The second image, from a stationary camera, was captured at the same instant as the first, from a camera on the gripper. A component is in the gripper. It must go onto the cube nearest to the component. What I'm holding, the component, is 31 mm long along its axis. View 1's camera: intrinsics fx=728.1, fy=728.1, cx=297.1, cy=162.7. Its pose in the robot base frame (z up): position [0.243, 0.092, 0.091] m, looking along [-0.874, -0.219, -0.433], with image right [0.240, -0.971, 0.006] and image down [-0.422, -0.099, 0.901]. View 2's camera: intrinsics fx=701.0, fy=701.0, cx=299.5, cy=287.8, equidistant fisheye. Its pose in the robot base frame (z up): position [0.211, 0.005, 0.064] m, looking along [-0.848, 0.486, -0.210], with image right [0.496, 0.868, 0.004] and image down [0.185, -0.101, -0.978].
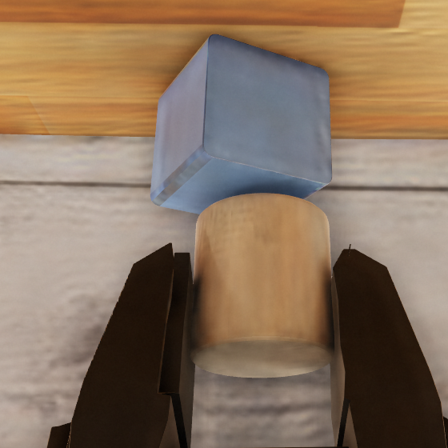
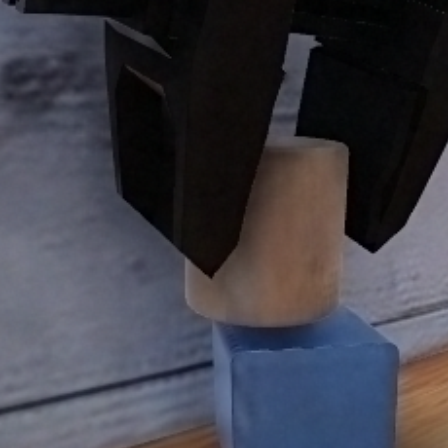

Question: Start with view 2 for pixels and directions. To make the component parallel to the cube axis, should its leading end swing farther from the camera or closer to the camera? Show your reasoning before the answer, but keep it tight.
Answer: If it were straight, the component would be seen about 77° from end-on
It's seen about 72° from end-on
Its tail end leans 77 - 72 = 5° closer to the camera, so its leading end points farther from the camera
Answer: closer
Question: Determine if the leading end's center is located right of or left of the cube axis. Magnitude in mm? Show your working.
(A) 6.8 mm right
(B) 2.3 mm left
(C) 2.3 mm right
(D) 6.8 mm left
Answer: Leading end at (262, 303), cube at (298, 325)
Gap along the axis ≈ 4.3 mm
Pushed straight on, it lands at (262, 325)
Its miss has a component of 36.1 px left
Scale that way ≈ 5.29 px/mm
Offset = 36.1 / 5.29 = 6.8 mm
Answer: D
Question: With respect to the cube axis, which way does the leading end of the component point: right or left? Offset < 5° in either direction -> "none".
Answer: none
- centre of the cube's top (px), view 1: (238, 195)
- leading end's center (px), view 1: (262, 221)
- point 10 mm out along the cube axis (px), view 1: (237, 239)
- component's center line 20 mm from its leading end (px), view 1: (262, 309)
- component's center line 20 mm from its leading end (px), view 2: (266, 198)
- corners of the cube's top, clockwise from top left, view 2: (213, 311), (350, 304), (398, 341), (231, 352)
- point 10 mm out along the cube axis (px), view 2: (298, 273)
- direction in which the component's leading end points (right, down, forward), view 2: [-0.05, 0.96, 0.28]
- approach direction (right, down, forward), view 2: [0.00, 0.98, 0.21]
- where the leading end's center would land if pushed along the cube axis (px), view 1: (263, 203)
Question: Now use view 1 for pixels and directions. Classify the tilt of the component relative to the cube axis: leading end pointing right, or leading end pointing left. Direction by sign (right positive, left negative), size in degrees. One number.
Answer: -1
